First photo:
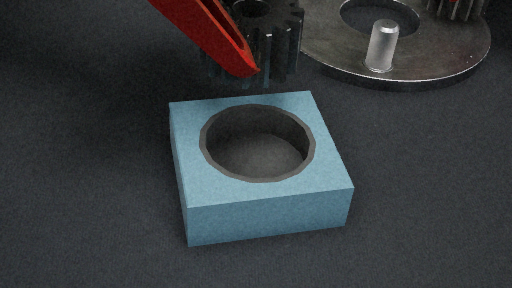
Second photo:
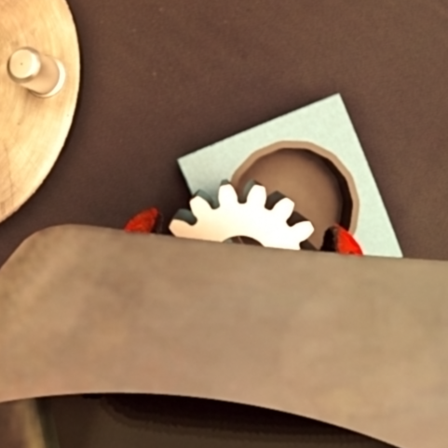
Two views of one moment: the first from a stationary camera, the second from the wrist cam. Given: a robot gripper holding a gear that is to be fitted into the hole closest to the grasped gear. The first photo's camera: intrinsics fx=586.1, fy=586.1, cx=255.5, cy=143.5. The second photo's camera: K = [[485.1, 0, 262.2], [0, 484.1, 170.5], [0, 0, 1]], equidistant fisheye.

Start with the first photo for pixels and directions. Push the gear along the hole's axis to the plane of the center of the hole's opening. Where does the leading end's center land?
(246, 106)

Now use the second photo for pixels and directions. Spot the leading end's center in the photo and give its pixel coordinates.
(237, 246)

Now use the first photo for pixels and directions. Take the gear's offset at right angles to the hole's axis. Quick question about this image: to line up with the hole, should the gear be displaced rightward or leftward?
It should be displaced rightward.

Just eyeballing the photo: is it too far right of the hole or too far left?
It's too far left.

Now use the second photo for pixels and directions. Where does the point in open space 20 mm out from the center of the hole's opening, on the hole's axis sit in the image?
(303, 214)

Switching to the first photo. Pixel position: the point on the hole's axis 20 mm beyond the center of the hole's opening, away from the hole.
(260, 104)

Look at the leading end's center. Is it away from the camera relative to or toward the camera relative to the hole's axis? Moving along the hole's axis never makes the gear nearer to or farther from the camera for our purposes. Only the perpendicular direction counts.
away

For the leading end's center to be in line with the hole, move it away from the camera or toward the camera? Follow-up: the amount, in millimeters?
22 mm toward

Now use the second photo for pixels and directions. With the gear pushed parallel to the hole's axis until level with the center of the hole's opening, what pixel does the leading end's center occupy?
(234, 234)

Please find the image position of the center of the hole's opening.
(293, 209)

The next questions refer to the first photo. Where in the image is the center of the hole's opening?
(257, 140)

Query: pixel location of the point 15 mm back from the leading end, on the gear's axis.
(250, 29)

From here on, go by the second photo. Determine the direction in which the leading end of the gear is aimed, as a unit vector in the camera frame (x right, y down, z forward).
[-0.09, -0.03, 1.00]

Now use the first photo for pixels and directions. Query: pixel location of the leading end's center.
(249, 60)
